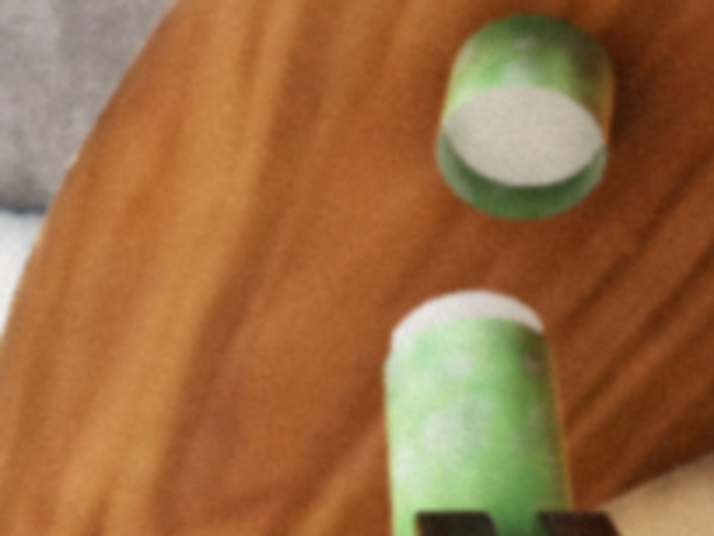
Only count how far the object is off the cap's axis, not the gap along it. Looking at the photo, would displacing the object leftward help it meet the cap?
No
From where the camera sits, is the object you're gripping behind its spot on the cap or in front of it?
Behind
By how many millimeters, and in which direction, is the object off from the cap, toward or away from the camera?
12 mm away from the camera
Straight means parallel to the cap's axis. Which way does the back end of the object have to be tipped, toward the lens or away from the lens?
Toward the lens
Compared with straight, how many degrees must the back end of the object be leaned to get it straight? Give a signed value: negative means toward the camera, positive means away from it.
-10°
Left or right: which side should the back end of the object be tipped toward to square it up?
Left
